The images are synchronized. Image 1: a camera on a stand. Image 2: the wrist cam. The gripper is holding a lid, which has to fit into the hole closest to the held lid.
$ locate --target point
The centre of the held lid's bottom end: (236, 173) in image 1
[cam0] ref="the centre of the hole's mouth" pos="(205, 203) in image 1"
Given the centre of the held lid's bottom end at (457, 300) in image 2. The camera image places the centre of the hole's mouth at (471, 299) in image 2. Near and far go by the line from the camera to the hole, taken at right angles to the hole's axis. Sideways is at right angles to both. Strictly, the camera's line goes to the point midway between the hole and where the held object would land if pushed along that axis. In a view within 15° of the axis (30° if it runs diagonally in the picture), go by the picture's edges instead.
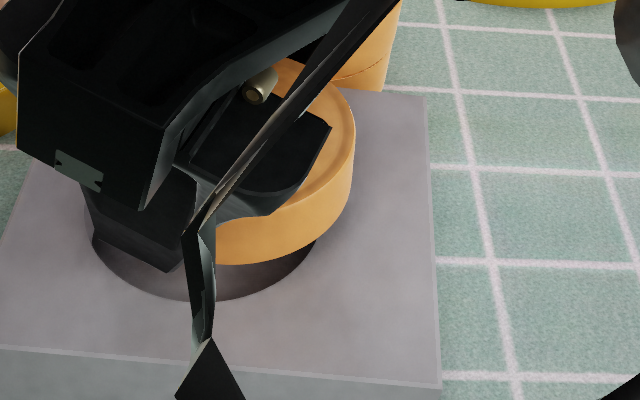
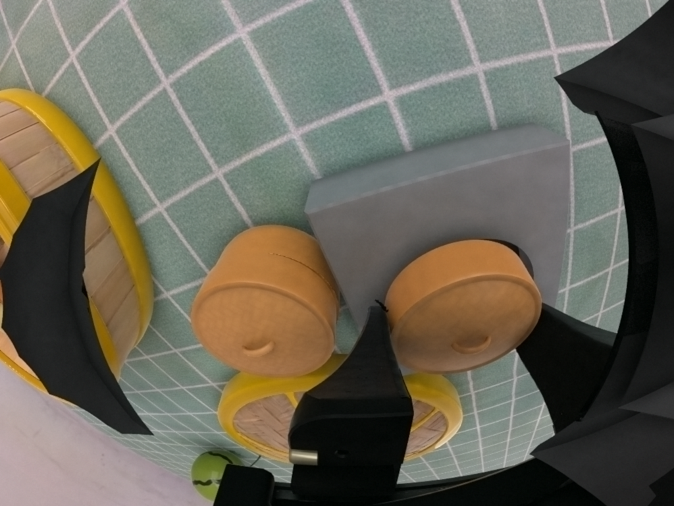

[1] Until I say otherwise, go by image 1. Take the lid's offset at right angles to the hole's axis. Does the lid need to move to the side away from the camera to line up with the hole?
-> No
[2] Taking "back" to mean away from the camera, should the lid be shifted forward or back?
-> forward
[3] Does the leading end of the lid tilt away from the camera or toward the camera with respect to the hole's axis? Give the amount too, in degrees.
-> Toward, 2 deg
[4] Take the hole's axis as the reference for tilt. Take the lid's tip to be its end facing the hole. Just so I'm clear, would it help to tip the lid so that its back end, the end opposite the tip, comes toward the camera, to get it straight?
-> Yes
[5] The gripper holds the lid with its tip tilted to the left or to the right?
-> The tip is tilted to the right.
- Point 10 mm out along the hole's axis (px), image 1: (205, 178)
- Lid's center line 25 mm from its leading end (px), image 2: (473, 350)
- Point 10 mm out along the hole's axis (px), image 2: (478, 315)
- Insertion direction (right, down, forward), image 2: [0.02, -0.57, 0.82]
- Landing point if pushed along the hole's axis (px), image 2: (454, 291)
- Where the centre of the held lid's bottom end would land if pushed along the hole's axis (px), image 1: (236, 186)
